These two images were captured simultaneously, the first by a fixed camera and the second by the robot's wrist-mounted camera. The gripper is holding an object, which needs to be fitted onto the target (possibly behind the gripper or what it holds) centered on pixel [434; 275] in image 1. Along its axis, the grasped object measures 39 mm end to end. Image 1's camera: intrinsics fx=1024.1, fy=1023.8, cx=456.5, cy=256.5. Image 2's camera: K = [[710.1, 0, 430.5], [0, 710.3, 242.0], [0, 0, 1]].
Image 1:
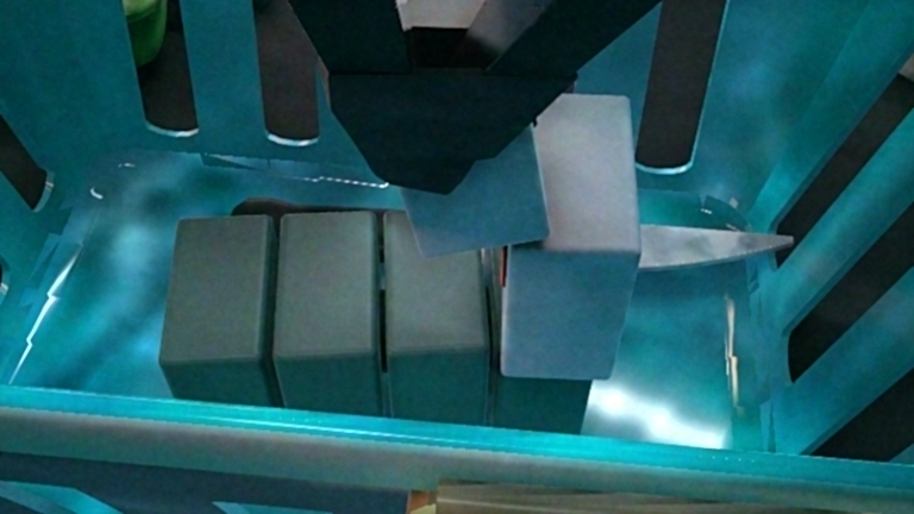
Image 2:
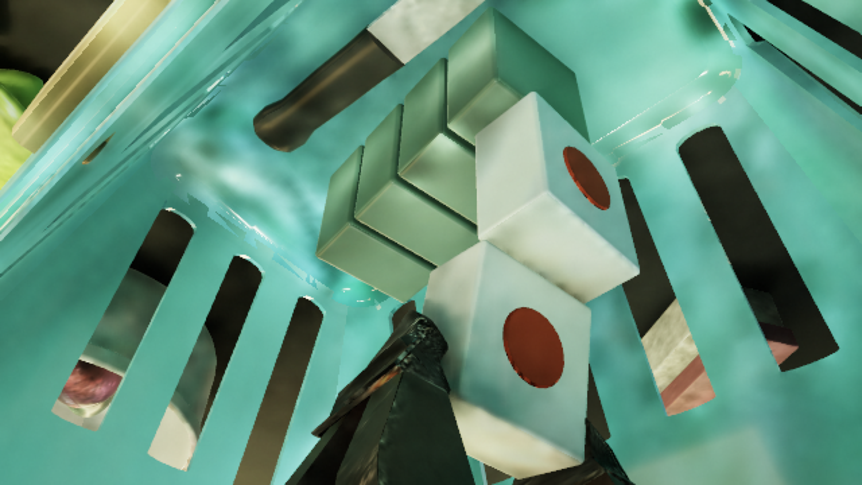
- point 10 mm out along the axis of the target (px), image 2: (467, 211)
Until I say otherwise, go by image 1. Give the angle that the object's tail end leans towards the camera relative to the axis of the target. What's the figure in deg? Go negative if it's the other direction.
-2
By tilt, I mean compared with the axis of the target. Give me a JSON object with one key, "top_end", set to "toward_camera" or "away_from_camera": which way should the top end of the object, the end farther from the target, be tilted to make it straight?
{"top_end": "toward_camera"}
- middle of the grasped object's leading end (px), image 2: (511, 289)
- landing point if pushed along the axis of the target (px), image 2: (503, 185)
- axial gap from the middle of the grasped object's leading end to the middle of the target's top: 39 mm
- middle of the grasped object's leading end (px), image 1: (478, 169)
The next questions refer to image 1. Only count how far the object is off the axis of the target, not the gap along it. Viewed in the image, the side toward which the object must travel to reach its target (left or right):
Left
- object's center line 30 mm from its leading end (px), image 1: (442, 24)
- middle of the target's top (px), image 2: (467, 187)
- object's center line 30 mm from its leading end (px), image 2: (496, 403)
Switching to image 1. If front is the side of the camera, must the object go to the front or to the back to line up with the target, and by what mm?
To the back, 7 mm.
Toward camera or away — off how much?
7 mm toward the camera.
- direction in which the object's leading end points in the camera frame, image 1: [0.18, 0.62, 0.76]
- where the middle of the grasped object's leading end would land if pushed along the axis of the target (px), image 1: (472, 303)
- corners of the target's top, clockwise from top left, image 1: (383, 207), (478, 204), (491, 349), (385, 354)
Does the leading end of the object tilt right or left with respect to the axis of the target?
right
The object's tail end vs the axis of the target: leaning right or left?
left
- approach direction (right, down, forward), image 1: [-0.01, 0.61, 0.80]
